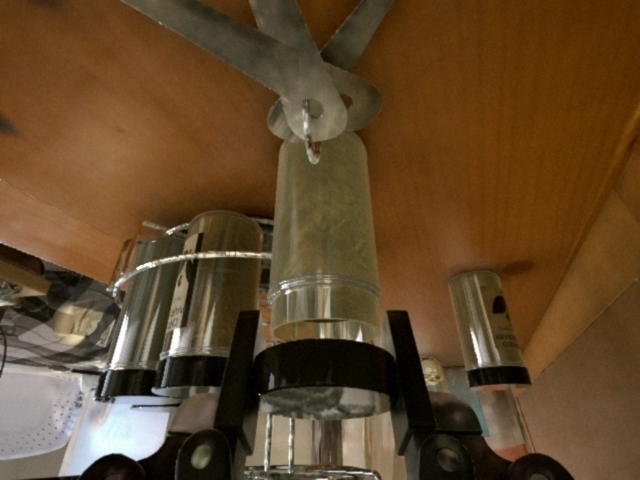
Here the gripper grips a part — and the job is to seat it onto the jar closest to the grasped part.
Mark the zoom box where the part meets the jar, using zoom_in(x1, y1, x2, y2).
zoom_in(180, 220, 440, 480)
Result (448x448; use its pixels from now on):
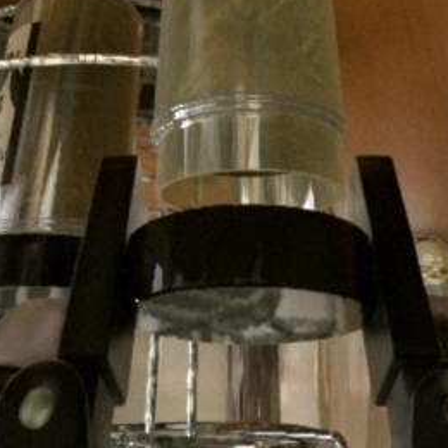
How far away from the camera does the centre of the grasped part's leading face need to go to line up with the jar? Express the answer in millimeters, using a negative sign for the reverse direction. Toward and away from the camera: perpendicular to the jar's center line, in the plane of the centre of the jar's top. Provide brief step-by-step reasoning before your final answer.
Leading end at (248, 249), jar at (249, 196)
Gap along the axis ≈ 12.2 mm
Pushed straight on, it lands at (248, 184)
Its miss has a component of 12.5 px towards the camera
Scale that way ≈ 1.29 px/mm
Offset = 12.5 / 1.29 = 9.7 mm
Final answer: +9.7
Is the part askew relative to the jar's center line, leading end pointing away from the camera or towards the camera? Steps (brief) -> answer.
If it were straight, the part would be seen about 80° from end-on
It's seen about 72° from end-on
Its back end leans 80 - 72 = 8° towards the camera, so its leading end points away from the camera
Final answer: Away
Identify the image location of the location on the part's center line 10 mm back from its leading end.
(249, 306)
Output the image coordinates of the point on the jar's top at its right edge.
(345, 196)
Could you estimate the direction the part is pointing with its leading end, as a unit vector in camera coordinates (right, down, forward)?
[0.00, -0.79, 0.62]
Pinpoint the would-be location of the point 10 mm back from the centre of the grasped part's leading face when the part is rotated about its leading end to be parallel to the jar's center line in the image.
(249, 307)
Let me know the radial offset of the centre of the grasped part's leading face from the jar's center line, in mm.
9.7 mm
